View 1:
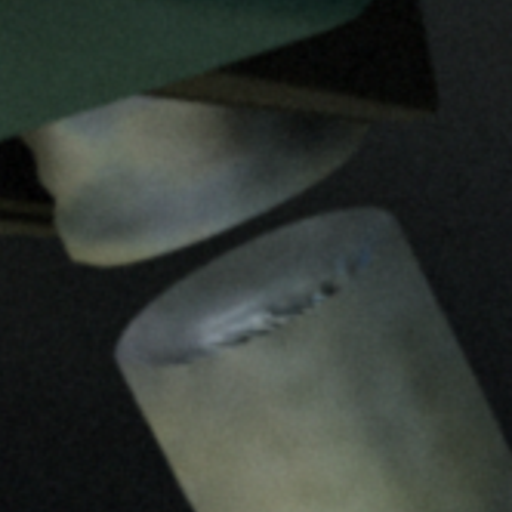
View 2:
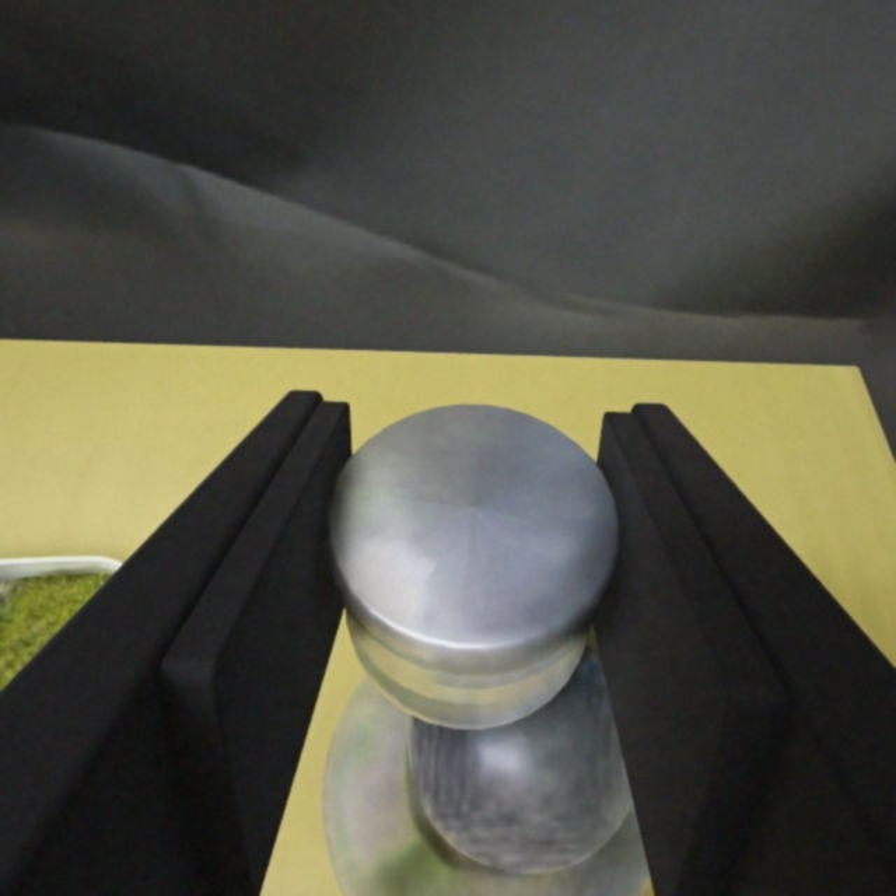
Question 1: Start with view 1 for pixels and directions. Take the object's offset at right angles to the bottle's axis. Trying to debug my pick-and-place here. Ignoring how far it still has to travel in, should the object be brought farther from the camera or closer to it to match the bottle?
Closer
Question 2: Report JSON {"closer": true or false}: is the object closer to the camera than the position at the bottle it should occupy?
{"closer": false}
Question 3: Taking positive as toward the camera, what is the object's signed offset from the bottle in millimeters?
-15.2 mm
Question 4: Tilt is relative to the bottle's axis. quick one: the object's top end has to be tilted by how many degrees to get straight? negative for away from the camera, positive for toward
+6°
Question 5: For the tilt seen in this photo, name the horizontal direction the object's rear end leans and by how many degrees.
Right, 3°
